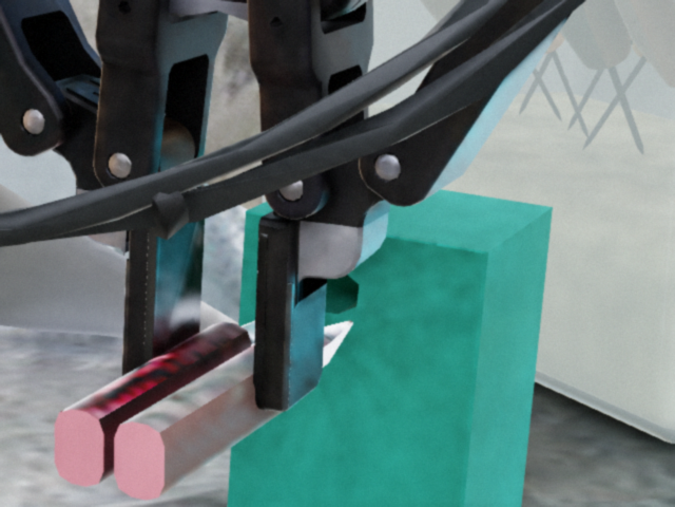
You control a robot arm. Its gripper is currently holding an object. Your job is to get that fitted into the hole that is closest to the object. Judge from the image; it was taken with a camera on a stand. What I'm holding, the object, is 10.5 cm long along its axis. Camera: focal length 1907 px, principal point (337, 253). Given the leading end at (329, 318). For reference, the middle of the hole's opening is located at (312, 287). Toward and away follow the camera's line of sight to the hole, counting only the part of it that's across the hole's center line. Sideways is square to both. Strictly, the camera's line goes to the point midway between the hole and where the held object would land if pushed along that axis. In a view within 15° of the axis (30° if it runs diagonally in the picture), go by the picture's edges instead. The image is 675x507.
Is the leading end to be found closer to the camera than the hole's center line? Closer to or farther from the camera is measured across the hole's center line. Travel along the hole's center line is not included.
yes
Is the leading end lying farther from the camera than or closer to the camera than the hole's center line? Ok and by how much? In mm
closer, 1.2 mm
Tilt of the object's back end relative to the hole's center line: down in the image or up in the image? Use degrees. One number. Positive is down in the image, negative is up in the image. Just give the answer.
0
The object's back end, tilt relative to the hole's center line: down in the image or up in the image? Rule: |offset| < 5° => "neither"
neither
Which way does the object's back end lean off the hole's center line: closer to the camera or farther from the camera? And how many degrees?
closer, 1°
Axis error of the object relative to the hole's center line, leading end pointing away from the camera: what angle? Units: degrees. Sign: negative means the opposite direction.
+1
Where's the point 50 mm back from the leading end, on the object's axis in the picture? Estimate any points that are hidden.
(234, 376)
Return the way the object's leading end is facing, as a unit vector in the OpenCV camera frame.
[0.37, -0.20, 0.91]
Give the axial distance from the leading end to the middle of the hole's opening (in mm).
3.4 mm
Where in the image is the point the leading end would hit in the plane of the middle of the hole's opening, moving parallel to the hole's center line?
(334, 314)
